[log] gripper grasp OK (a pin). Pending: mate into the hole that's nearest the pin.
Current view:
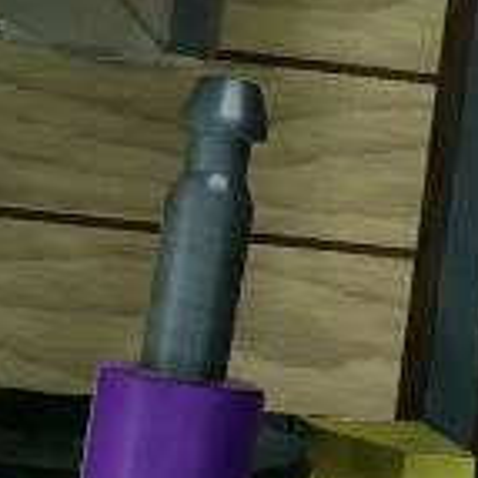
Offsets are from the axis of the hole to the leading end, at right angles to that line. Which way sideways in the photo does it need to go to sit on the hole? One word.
left
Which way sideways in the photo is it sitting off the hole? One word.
right
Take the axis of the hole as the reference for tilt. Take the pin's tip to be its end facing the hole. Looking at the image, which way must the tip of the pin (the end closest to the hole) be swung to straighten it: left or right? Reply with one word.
left
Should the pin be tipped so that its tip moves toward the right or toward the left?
Its tip should move toward the left.
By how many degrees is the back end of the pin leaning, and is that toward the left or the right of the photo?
3°, toward the left.
